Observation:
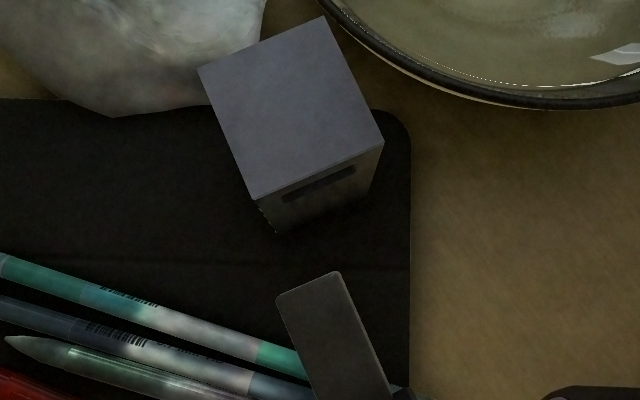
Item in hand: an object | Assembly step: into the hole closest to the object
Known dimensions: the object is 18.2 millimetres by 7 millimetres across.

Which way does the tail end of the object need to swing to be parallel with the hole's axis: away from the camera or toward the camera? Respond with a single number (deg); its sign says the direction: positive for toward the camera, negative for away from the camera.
5
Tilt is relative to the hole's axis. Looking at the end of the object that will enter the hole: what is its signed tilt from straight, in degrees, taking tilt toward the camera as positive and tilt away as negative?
5°
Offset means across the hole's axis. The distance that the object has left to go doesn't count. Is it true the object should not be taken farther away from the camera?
No
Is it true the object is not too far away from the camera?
Yes
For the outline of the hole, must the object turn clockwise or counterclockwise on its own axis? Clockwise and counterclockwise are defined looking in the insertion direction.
Clockwise
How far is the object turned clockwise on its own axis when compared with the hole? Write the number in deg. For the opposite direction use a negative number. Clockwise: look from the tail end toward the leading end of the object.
-13
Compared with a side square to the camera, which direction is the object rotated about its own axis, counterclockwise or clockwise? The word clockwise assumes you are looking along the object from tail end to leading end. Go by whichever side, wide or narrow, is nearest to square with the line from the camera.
Counterclockwise
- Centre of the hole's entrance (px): (319, 184)
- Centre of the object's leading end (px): (306, 283)
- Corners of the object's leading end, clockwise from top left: (272, 298), (279, 294), (339, 268), (335, 271)
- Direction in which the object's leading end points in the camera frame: [-0.40, -0.91, 0.09]
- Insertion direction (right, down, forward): [-0.41, -0.90, 0.18]
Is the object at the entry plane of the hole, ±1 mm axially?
No
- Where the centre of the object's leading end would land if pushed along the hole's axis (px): (270, 200)
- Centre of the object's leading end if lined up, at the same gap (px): (355, 262)
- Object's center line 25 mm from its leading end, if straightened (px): (345, 373)
